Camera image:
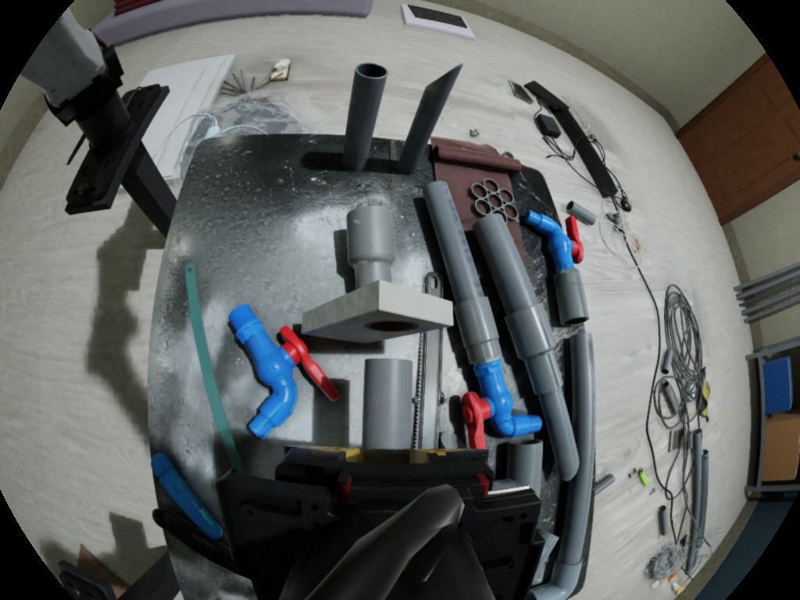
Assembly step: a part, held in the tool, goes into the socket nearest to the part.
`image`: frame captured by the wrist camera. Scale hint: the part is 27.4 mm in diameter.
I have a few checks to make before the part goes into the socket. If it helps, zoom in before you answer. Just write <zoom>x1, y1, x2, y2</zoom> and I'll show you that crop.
<zoom>260, 240, 520, 500</zoom>
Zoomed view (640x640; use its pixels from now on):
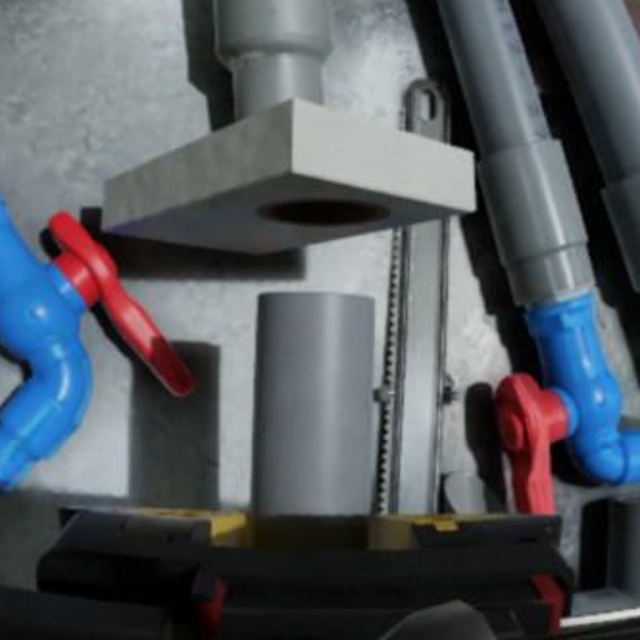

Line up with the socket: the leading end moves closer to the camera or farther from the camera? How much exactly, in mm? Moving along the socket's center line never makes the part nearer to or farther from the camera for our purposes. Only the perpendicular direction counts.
Unclear from this view: somewhere between 6.0 mm farther and 17.0 mm farther. A closer look or another angle would help.

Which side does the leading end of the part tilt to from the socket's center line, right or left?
right

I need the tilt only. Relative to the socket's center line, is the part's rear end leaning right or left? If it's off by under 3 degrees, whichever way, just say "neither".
neither

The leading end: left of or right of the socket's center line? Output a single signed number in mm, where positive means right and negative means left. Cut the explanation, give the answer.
-1.5

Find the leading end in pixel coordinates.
(316, 296)

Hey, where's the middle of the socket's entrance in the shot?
(323, 213)

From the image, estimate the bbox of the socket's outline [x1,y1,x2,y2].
[268, 201, 378, 224]

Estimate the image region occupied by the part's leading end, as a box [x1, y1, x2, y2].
[257, 291, 375, 301]

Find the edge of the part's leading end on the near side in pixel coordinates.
(316, 291)

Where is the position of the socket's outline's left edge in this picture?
(268, 213)

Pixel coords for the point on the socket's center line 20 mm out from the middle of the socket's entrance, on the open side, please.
(322, 292)

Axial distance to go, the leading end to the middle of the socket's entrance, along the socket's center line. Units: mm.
22.5 mm

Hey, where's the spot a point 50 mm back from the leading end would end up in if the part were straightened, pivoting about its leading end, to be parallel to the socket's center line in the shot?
(315, 510)

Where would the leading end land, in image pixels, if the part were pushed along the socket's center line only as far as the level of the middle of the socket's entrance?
(317, 202)
